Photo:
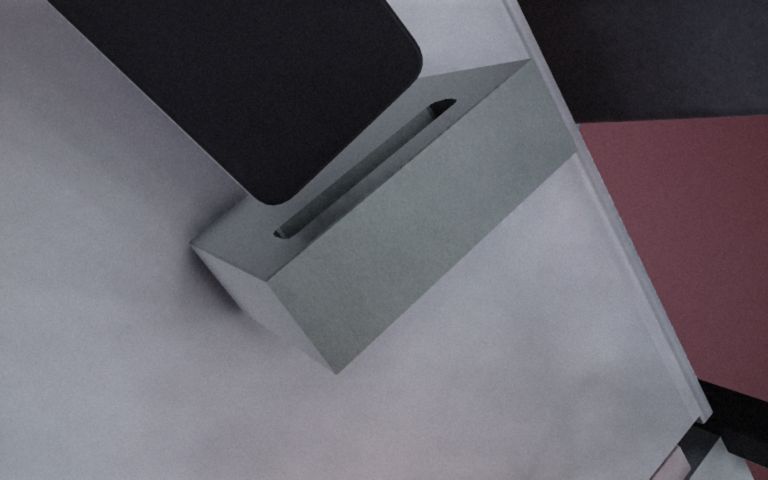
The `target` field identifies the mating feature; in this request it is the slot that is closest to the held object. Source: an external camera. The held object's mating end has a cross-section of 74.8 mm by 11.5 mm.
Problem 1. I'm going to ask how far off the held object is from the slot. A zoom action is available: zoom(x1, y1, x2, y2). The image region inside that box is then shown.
zoom(200, 0, 590, 390)
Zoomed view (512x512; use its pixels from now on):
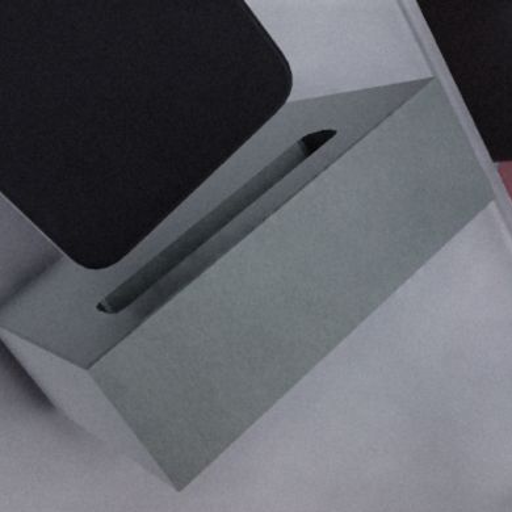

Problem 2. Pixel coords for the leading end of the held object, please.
x=198, y=181

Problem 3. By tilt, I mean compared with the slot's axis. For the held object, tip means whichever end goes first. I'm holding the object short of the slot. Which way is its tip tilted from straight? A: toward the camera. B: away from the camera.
B

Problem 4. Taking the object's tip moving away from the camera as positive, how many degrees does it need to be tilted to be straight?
-9°

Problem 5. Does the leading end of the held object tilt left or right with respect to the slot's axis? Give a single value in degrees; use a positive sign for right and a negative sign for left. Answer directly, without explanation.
9

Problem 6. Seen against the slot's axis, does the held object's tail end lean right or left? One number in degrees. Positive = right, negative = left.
-9

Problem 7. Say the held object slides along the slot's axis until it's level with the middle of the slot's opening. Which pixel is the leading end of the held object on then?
x=220, y=216

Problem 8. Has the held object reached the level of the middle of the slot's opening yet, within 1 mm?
No

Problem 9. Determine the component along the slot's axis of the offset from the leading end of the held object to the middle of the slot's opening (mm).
11.0

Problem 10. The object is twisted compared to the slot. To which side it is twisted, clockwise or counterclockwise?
Clockwise

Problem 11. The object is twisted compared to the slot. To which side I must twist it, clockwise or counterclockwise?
Counterclockwise

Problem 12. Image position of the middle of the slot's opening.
x=220, y=215
